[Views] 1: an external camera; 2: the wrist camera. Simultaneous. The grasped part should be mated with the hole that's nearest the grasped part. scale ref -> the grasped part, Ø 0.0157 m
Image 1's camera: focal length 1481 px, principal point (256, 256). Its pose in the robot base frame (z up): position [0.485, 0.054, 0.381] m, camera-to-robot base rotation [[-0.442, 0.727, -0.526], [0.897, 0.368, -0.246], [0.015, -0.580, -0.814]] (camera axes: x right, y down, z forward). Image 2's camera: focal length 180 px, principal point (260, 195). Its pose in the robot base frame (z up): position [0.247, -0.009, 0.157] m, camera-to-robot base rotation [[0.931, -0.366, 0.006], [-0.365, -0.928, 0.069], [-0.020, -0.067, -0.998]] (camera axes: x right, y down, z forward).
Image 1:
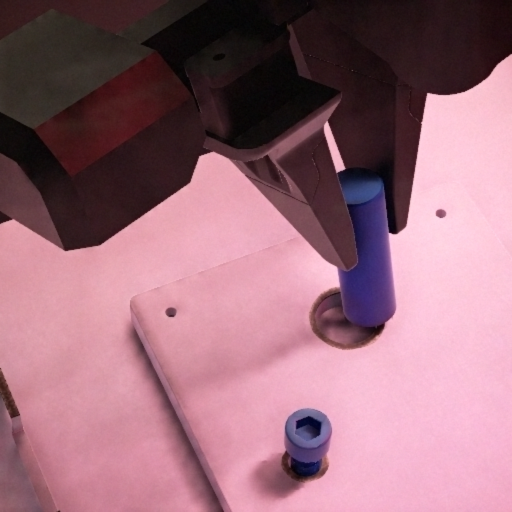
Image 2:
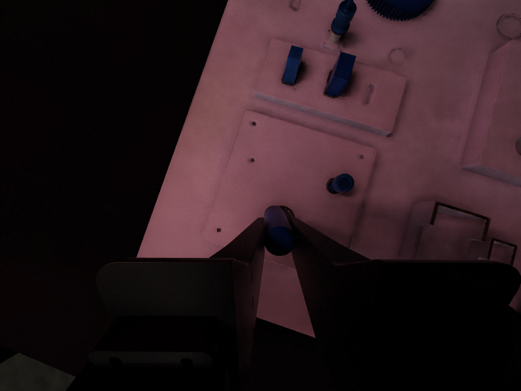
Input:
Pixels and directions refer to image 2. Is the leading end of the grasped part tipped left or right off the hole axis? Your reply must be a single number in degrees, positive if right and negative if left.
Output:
0
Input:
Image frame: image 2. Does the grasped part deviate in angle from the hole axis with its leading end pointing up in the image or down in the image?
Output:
up
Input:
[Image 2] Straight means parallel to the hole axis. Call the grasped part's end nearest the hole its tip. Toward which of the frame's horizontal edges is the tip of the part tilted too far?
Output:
Toward the top edge
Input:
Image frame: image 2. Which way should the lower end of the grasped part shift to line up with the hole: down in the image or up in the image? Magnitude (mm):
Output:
down, 3.6 mm
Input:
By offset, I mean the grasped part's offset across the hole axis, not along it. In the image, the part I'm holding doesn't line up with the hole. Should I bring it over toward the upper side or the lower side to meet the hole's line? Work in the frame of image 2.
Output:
lower
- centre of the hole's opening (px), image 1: (346, 317)
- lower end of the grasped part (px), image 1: (369, 308)
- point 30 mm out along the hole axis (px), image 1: (353, 258)
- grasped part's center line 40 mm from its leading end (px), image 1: (357, 210)
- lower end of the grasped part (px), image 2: (274, 215)
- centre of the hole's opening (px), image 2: (281, 219)
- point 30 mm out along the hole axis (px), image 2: (285, 223)
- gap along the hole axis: 3.3 mm
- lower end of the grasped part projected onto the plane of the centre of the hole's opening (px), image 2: (273, 215)
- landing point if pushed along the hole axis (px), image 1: (369, 314)
